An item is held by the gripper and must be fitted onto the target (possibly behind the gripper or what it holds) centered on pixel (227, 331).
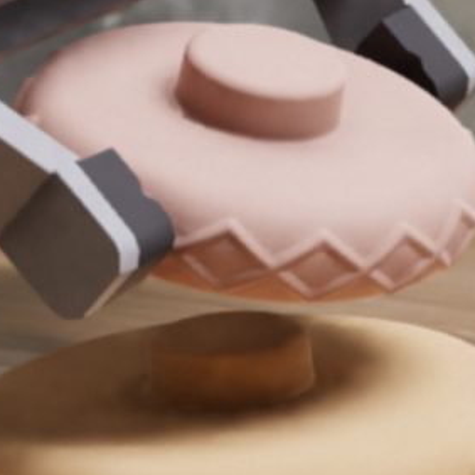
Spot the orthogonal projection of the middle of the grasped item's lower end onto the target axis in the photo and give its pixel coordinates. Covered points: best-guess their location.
[218, 214]

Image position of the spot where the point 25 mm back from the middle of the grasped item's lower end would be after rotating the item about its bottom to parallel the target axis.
[227, 51]

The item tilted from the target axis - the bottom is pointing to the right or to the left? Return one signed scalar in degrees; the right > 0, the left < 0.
-14

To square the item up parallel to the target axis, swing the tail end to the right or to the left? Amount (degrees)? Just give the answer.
left, 14 degrees

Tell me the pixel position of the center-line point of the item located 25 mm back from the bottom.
[266, 63]

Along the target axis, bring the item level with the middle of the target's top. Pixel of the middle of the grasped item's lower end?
[248, 320]

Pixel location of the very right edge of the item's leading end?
[454, 233]

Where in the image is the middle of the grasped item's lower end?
[239, 203]

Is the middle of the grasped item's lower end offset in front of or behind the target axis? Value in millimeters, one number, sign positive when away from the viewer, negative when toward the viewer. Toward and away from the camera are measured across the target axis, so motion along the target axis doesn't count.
5.4

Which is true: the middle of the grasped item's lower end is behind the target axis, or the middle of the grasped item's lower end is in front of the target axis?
behind

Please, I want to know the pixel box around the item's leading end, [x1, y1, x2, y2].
[22, 106, 454, 310]

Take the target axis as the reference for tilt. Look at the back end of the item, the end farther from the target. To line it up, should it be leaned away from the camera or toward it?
Away

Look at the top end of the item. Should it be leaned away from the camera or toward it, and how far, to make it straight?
Away from the camera, 12 degrees

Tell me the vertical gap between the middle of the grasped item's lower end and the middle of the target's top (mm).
19.5 mm

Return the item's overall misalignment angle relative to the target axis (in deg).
18 degrees
